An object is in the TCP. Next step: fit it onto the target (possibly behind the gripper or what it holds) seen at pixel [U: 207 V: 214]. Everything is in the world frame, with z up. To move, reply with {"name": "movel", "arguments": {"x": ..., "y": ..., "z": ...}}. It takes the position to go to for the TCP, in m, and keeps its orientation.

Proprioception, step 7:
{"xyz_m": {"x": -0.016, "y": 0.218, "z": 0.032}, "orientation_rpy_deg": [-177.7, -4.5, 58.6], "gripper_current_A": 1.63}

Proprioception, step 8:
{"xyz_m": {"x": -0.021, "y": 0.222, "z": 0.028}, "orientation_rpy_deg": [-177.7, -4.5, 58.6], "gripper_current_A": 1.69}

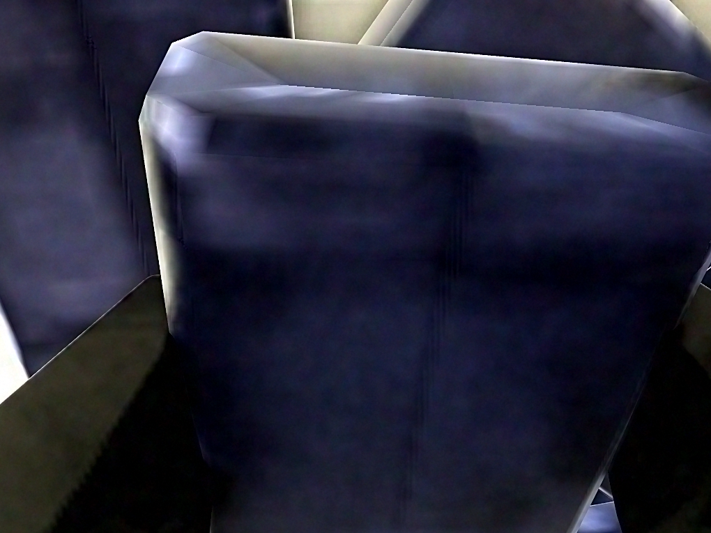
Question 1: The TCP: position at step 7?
{"x": -0.016, "y": 0.218, "z": 0.032}

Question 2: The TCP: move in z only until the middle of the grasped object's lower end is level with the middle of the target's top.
{"name": "movel", "arguments": {"x": -0.021, "y": 0.222, "z": 0.014}}

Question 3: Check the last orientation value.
[-177.7, -4.5, 58.6]

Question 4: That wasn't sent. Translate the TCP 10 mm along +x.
{"name": "movel", "arguments": {"x": -0.011, "y": 0.222, "z": 0.028}}
